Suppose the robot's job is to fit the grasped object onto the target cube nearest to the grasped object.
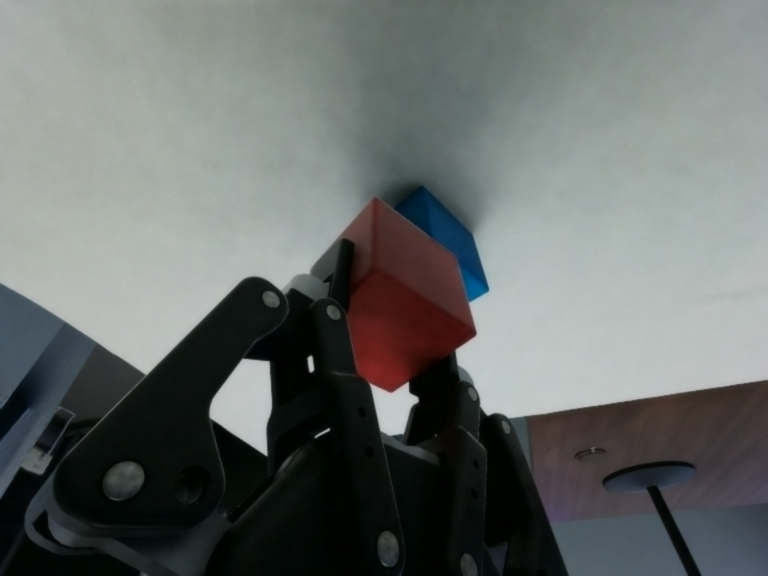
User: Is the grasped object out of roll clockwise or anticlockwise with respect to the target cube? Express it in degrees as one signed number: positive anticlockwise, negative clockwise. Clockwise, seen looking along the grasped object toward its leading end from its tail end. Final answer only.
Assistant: +6
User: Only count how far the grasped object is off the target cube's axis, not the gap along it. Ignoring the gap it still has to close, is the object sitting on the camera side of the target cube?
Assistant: Yes
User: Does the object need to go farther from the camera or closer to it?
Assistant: Farther from the camera, by 27.1 mm.
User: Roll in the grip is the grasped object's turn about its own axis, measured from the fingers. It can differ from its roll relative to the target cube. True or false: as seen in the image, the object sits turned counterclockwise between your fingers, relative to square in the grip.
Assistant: True
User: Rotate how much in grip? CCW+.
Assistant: -2°
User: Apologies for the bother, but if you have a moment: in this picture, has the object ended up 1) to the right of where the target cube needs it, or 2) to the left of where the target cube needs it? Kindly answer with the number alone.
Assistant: 2
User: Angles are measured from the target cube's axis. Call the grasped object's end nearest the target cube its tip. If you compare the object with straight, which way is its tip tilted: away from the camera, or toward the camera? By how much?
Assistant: Away from the camera, 5 degrees
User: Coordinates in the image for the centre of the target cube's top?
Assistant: (425, 291)
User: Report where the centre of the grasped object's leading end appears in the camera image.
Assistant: (382, 262)
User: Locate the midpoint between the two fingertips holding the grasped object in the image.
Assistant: (385, 282)
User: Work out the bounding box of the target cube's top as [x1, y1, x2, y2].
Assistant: [358, 238, 491, 332]
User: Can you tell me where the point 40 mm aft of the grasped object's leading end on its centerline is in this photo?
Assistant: (383, 324)
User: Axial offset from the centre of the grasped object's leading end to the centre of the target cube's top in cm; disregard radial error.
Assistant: 0.38 cm
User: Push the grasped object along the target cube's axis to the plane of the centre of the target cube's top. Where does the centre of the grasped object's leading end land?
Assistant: (382, 256)
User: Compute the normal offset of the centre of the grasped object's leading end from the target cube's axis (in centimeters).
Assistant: 3.34 cm
